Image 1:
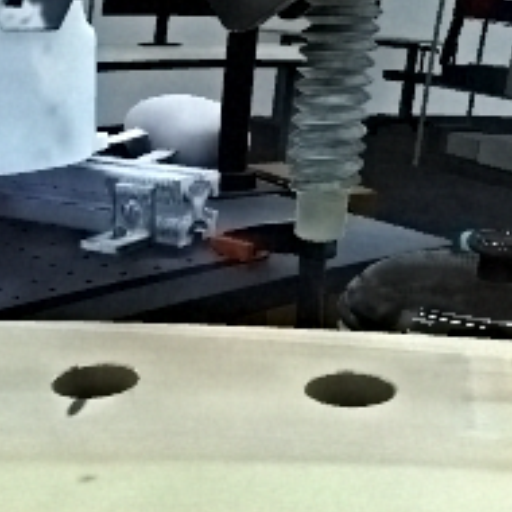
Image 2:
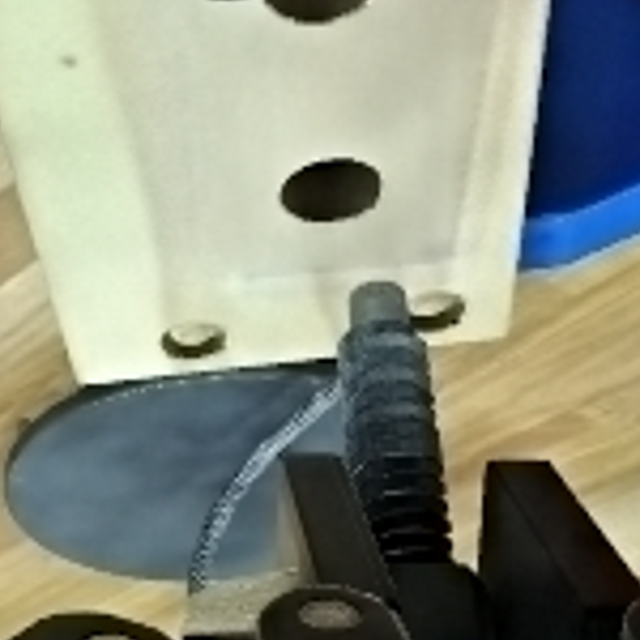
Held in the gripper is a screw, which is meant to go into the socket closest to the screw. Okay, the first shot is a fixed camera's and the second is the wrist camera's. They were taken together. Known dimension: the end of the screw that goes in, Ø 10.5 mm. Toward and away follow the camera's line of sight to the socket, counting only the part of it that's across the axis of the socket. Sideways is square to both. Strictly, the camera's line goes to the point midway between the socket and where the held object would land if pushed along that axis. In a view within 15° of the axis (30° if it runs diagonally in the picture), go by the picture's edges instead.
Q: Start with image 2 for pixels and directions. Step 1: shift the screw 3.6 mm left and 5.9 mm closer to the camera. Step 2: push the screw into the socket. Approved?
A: No. That move goes the wrong way. Tilt the screw's back end 3 deg right, pivoting on its leading end. Move the screw 3.6 mm left and 5.9 mm farther from the camera. Then slide it straight in.
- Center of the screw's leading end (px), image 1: (319, 235)
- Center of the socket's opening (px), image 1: (350, 388)
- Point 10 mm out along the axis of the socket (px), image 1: (353, 324)
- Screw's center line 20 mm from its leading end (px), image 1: (331, 98)
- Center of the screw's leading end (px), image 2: (376, 295)
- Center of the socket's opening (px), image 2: (331, 192)
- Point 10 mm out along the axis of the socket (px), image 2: (340, 250)
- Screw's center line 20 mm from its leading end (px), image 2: (391, 431)
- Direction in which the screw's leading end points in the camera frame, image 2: [0.01, -0.81, 0.58]
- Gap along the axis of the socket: 22.2 mm
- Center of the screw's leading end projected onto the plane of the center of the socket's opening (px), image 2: (353, 161)
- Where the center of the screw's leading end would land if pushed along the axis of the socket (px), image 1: (311, 378)
